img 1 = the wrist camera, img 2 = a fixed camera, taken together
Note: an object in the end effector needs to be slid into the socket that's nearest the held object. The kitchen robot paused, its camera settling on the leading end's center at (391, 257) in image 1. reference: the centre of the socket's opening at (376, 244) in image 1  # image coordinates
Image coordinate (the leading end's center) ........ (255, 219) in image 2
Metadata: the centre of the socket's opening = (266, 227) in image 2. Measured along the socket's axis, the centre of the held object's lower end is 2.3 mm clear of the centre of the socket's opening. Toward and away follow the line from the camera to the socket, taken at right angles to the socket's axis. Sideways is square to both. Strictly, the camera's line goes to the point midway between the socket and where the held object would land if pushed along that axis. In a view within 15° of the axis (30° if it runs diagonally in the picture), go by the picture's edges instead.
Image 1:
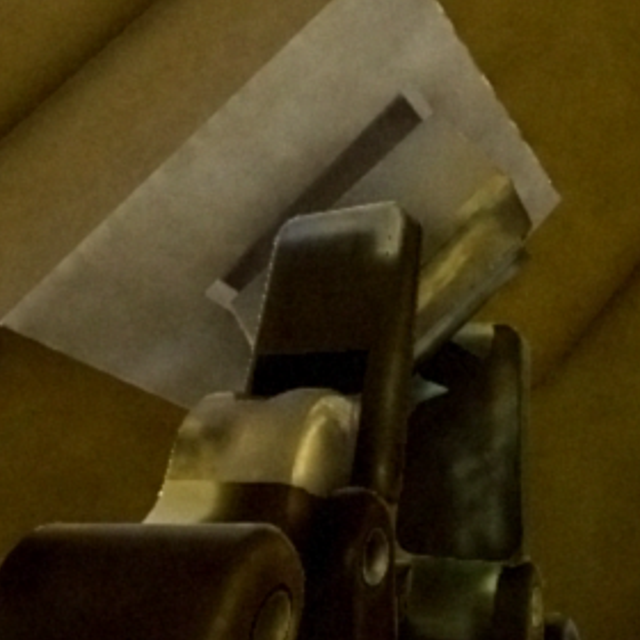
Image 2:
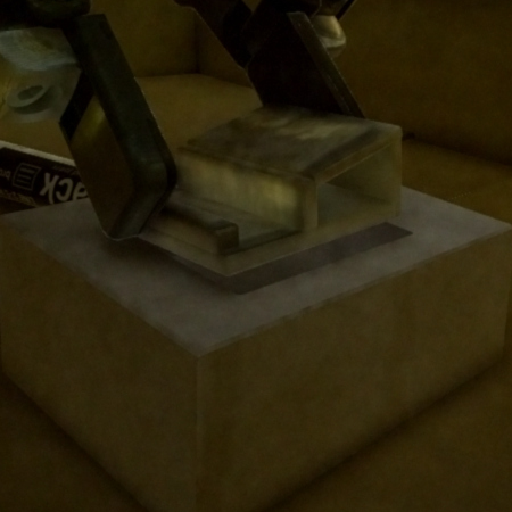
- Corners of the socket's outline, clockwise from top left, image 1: (410, 81), (505, 207), (346, 384), (203, 293)
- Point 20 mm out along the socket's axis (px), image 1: (447, 315)
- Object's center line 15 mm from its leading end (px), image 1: (440, 316)
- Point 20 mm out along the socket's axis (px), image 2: (269, 134)
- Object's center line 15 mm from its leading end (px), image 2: (253, 148)
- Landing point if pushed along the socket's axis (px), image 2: (255, 230)
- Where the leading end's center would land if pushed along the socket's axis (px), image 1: (383, 250)
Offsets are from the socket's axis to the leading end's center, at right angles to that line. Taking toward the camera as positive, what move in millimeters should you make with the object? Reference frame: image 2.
-1.7 mm
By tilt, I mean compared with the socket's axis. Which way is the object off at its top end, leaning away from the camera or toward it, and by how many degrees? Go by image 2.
Away from the camera, 3°
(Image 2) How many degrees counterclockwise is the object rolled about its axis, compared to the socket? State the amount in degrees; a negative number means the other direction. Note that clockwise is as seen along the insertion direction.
0
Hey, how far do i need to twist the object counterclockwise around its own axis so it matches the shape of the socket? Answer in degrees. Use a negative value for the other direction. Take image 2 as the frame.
0
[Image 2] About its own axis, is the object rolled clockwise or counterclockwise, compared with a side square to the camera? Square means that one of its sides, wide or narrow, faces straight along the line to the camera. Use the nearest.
Counterclockwise
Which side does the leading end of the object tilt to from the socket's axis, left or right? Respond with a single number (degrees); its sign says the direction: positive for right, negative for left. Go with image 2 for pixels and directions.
3
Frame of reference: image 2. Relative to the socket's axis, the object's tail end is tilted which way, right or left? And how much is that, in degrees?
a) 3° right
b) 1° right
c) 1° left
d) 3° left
d
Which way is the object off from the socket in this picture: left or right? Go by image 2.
left
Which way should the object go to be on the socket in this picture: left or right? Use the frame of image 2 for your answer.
right
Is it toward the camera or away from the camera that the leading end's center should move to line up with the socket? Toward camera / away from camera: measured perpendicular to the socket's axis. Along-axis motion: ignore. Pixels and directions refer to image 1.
Toward
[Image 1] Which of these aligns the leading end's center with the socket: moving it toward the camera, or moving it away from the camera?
Toward
